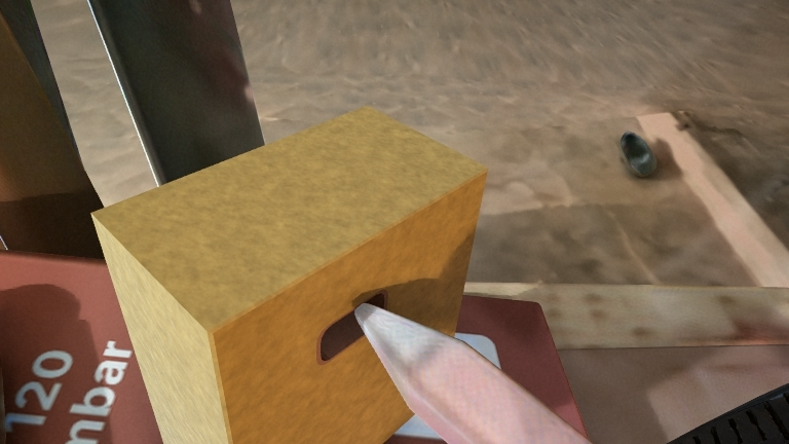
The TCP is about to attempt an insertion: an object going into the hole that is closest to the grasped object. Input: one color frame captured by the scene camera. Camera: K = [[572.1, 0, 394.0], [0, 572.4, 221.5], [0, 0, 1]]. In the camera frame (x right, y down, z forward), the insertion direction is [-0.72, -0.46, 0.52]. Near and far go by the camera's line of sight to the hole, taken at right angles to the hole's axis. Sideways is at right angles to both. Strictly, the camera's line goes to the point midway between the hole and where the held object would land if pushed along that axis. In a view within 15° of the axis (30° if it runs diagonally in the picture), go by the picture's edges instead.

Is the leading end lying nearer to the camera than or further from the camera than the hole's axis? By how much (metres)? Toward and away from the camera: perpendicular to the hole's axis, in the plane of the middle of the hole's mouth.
nearer, 0.0100 m

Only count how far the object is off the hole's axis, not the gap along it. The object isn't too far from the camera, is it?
No, it isn't.

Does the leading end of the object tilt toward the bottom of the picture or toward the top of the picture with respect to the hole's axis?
up

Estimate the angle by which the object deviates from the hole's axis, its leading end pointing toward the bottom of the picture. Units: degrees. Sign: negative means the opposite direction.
-1.6

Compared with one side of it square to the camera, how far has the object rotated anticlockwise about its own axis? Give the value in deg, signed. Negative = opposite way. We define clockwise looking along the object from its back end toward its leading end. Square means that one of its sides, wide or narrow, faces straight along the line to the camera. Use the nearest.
-25.1

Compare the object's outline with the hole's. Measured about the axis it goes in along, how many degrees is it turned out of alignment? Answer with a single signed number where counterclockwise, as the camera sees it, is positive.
+8.3 degrees

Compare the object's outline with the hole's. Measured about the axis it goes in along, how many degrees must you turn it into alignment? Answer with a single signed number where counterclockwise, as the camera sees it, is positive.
-8.3 degrees

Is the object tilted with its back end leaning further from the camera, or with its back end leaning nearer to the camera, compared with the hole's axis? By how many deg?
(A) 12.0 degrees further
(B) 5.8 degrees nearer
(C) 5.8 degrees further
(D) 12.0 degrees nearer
C

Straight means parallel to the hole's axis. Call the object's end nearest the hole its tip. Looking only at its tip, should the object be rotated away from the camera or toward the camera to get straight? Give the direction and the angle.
Away from the camera, 5.8°

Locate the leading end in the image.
(358, 307)

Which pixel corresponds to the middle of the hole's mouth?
(353, 326)

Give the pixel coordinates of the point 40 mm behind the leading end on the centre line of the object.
(514, 438)

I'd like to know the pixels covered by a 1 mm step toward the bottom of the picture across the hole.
4.5

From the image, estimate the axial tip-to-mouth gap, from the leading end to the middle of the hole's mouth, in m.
0.0035 m

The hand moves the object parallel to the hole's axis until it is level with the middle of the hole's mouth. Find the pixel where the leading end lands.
(347, 298)
